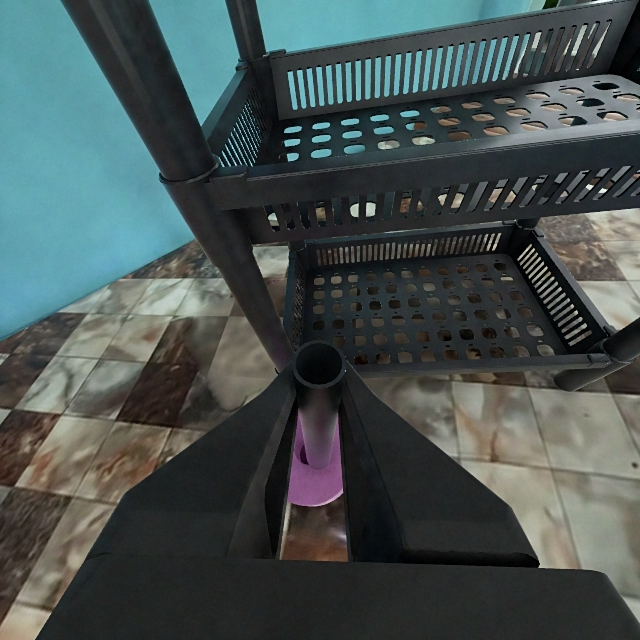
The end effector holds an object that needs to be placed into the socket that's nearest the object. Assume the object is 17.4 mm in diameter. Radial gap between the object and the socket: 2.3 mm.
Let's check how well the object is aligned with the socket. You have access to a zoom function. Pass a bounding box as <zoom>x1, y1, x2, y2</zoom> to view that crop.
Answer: <zoom>260, 410, 360, 510</zoom>
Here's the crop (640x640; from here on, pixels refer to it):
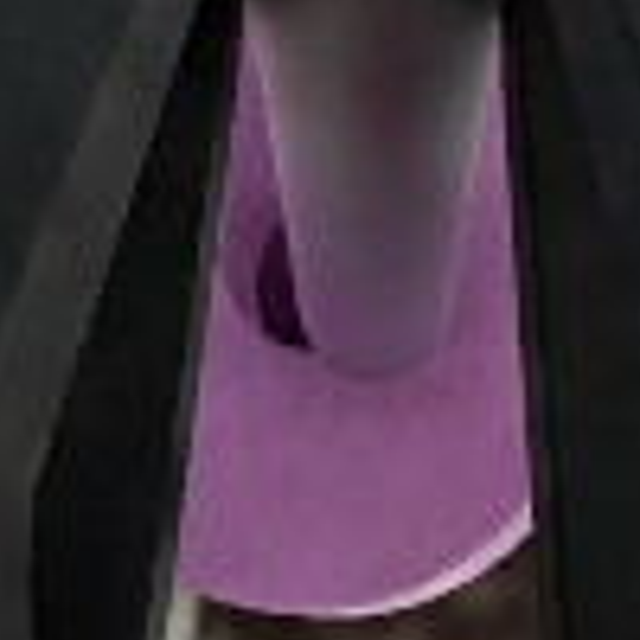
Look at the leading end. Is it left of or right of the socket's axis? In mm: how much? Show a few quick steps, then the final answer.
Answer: Leading end at [375, 298], socket at [310, 246]
Gap along the axis ≈ 4.0 mm
Pushed straight in, it lands at [379, 304]
Its miss has a component of 70.2 px right
Scale that way ≈ 8.36 px/mm
Offset = 70.2 / 8.36 = 8.4 mm
So: right, 8.4 mm
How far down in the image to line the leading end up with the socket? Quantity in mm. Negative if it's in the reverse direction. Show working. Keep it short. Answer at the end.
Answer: Leading end at [375, 298], socket at [310, 246]
Gap along the axis ≈ 4.0 mm
Pushed straight in, it lands at [379, 304]
Its miss has a component of 59.6 px down in the image
Scale that way ≈ 9.3 px/mm
Offset = 59.6 / 9.3 = 6.4 mm
So: -6.4
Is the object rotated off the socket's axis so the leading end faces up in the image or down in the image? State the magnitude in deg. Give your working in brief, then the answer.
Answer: Leading end at [375, 298]
50 mm back along its center line: [375, 184]
If it were straight, that would be at [309, 212]
The difference has a component of 27.8 px up in the image
At about 11.7 px/mm, that's 27.8 / 11.7 = 2.4 mm
Its tail end leans asin(2.4 / 50) = 3° that way, so its leading end points down in the image
So: down, 3 degrees
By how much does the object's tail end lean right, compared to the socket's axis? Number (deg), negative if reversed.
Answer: 7
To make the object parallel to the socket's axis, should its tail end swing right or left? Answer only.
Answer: left
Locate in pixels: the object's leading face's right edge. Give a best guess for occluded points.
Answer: [451, 299]
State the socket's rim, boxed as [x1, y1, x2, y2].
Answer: [219, 148, 402, 350]
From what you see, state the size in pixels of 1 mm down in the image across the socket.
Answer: 9.1
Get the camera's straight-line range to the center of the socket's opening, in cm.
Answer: 22.8 cm
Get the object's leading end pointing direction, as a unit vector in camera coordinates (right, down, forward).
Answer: [0.00, 0.61, 0.79]
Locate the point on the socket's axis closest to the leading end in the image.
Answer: [305, 239]
